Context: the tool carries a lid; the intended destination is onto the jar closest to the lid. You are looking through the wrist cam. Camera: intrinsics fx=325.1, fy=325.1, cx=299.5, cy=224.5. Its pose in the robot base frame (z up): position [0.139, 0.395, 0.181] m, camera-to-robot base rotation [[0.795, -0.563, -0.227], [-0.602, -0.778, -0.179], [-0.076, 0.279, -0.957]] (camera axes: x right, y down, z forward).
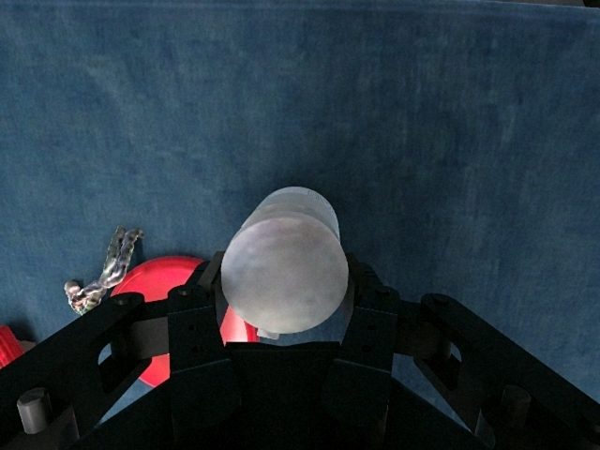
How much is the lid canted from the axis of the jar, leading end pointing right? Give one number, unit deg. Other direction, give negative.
-6

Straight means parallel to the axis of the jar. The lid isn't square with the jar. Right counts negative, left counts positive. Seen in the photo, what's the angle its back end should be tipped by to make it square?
6°

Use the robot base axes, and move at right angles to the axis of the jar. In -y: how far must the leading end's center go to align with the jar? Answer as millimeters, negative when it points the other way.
-3

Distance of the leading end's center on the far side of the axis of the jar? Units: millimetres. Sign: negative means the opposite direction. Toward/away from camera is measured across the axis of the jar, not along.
+4

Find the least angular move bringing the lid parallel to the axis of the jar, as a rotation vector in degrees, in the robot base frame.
[-4, -5, 0]
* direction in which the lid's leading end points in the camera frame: [-0.03, -0.29, 0.96]
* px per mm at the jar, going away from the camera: 2.1
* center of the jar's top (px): [287, 254]

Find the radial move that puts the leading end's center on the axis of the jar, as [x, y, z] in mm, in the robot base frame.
[2.4, 2.8, 0.0]
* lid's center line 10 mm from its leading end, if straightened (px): [282, 278]
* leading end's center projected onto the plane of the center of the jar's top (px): [287, 262]
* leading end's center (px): [285, 268]
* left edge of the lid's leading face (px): [226, 253]
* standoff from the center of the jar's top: 7 mm
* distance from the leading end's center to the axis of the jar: 4 mm
